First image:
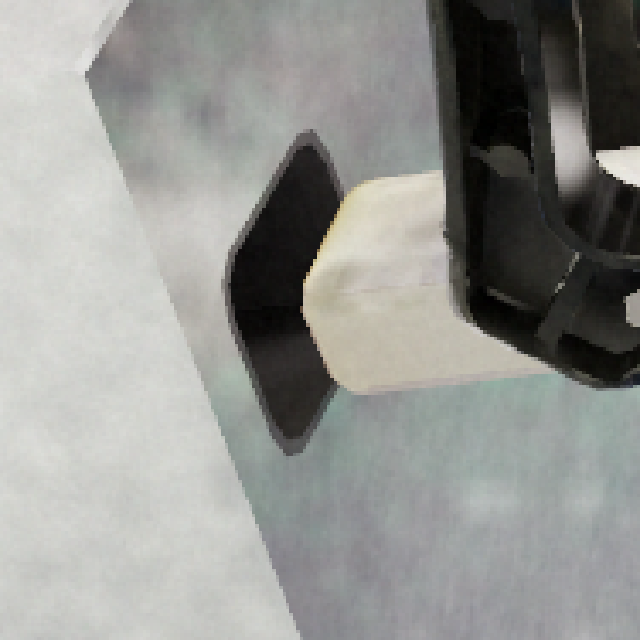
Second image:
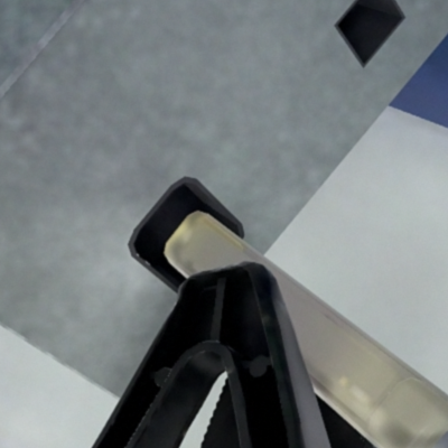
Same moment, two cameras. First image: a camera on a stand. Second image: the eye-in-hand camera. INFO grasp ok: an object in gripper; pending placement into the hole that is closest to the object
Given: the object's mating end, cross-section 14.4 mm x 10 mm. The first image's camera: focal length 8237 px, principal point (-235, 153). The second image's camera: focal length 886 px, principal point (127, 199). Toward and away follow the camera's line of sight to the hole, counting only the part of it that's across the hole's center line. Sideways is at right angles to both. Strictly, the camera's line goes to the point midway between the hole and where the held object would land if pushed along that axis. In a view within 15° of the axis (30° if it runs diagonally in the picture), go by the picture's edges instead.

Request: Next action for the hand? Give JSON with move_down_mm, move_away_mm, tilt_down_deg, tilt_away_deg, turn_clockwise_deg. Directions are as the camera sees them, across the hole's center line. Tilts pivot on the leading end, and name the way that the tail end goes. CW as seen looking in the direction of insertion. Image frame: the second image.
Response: {"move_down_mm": 0.2, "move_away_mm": 0.1, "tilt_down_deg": -1, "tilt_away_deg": 1, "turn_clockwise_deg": 4}

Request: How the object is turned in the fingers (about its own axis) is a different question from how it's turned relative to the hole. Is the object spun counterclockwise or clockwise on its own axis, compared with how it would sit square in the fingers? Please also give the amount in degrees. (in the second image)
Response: clockwise, 1 degree
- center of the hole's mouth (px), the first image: (300, 292)
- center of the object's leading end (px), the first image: (338, 290)
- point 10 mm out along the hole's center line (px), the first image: (431, 279)
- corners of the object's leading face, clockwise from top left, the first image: (343, 175), (390, 282), (333, 406), (284, 299)
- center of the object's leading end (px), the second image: (198, 245)
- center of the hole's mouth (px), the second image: (188, 239)
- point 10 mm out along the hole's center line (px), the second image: (223, 265)
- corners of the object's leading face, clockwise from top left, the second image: (191, 202), (239, 241), (205, 284), (155, 248)
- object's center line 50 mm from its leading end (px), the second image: (419, 426)
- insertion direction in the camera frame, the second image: [-0.50, -0.38, 0.78]
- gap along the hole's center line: 2.8 mm
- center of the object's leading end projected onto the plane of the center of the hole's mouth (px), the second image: (189, 238)
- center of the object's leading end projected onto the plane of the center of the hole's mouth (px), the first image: (301, 294)
